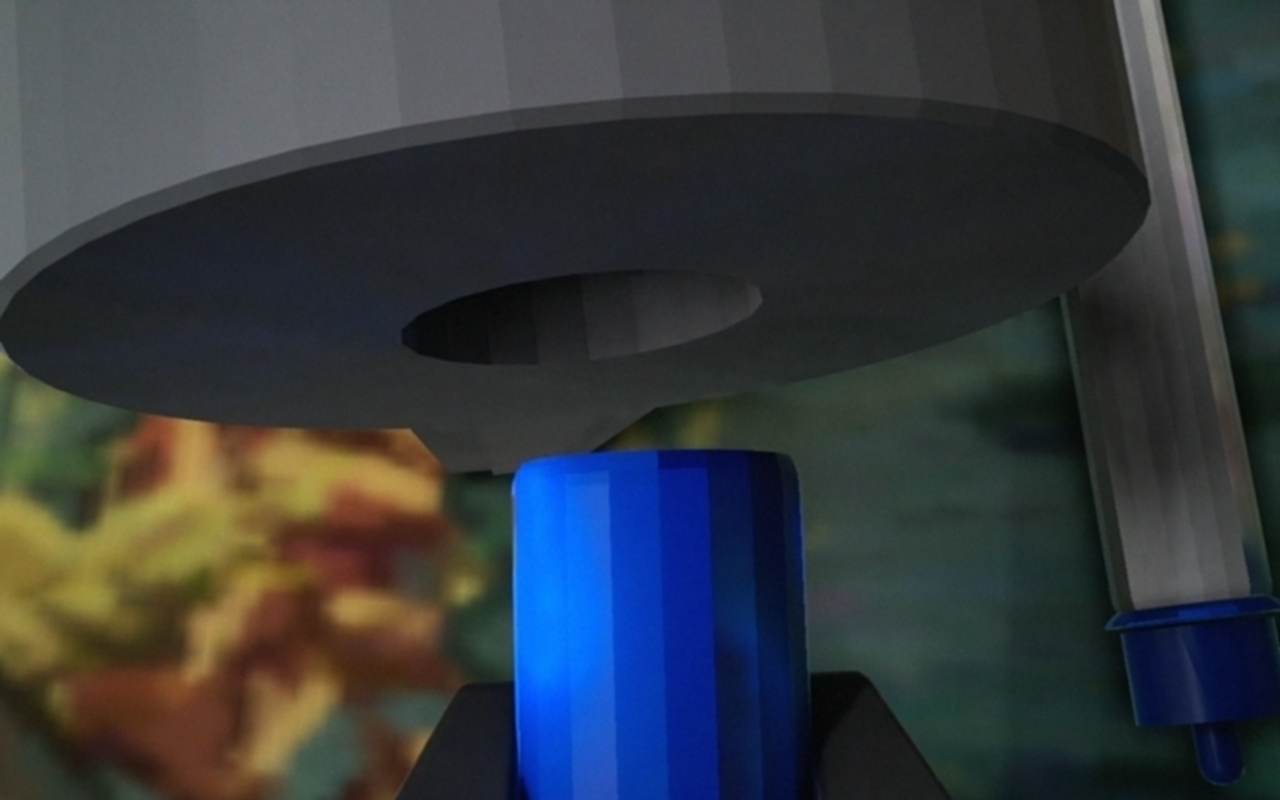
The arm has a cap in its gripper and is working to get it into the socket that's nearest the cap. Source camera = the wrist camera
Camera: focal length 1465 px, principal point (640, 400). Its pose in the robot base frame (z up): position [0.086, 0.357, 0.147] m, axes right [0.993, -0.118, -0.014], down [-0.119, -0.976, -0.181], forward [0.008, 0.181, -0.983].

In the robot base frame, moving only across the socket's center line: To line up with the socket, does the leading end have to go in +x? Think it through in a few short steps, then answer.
Move right ≈ -3.4 mm, along [1.00, 0.00, -0.01]
Move away from the camera ≈ -1.9 mm, along [-0.01, 0.00, -1.00]
x: -3.4 × 1.0 + -1.9 × -0.01 = -3.4 mm
So: No

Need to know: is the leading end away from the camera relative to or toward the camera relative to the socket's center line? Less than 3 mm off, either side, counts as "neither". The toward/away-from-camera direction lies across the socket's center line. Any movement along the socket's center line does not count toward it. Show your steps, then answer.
Leading end at (655, 462), socket at (582, 322)
Gap along the axis ≈ 8.7 mm
Pushed straight in, it lands at (638, 323)
Its miss has a component of 7.4 px away from the camera
Scale that way ≈ 3.83 px/mm
Offset = 7.4 / 3.83 = 1.9 mm
So: neither

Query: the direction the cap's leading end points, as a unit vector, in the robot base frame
[0.09, 0.99, 0.05]

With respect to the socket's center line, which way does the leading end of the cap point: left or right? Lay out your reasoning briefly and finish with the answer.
Leading end at (655, 462)
10 mm back along its center line: (661, 628)
If it were straight, that would be at (675, 627)
The difference has a component of 14.6 px left
At about 16.72 px/mm, that's 14.6 / 16.72 = 0.9 mm
Its back end leans asin(0.9 / 10) = 5° that way, so its leading end points right
So: Right

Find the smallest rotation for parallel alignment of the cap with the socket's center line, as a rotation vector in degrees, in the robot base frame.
[-3, 0, 5]

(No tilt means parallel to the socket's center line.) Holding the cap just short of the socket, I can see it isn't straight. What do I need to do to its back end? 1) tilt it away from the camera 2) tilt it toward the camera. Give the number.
2
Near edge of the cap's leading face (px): (656, 448)
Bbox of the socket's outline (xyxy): [401, 269, 760, 365]
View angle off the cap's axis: 85°
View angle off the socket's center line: 76°
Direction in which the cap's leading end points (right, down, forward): [-0.03, -0.99, 0.13]
